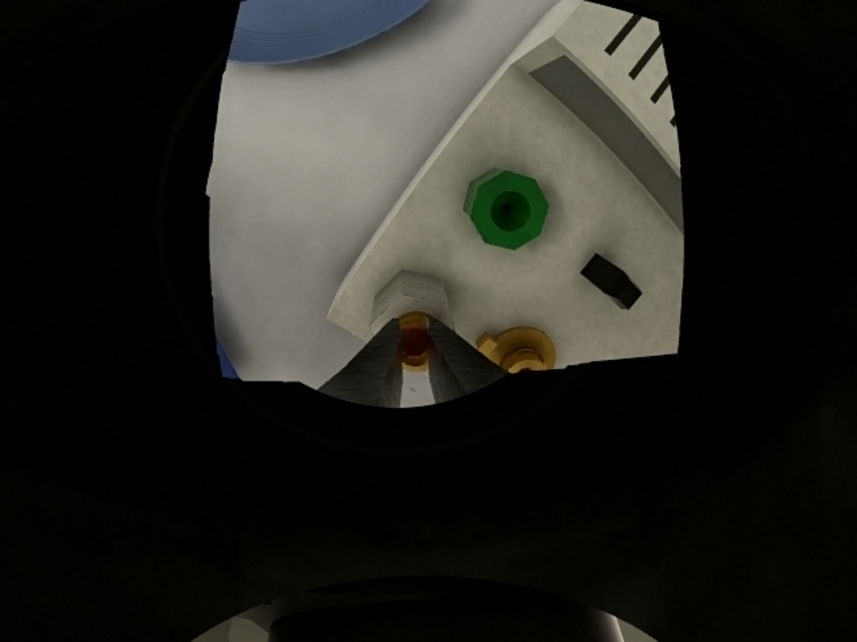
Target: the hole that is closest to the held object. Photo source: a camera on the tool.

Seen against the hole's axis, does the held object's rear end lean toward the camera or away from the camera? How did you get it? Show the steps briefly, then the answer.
Leading end at [413, 340]
10 mm back along its center line: [414, 343]
If it were straight, that would be at [414, 354]
The difference has a component of 9.7 px toward the camera
At about 2.52 px/mm, that's 9.7 / 2.52 = 3.8 mm
Its rear end leans asin(3.8 / 10) = 22° that way, so its leading end points away from the camera
Answer: toward
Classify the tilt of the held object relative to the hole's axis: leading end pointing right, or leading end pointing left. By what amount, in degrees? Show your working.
Leading end at [413, 340]
10 mm back along its center line: [414, 343]
If it were straight, that would be at [414, 354]
The difference has a component of 0.7 px right
At about 2.91 px/mm, that's 0.7 / 2.91 = 0.2 mm
Its rear end leans asin(0.2 / 10) = 1° that way, so its leading end points left
Answer: 1 degree left
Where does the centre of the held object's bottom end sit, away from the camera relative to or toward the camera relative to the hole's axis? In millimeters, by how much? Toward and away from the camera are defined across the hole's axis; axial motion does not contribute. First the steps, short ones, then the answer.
Leading end at [413, 340], hole at [415, 350]
Gap along the axis ≈ 6.0 mm
Pushed straight in, it lands at [413, 332]
Its miss has a component of 18.3 px toward the camera
Scale that way ≈ 2.26 px/mm
Offset = 18.3 / 2.26 = 8.1 mm
Answer: 8.1 mm toward
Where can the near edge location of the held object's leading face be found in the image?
[412, 323]
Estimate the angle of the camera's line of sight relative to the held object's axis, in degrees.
6
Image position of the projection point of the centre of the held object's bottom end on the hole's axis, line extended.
[416, 358]
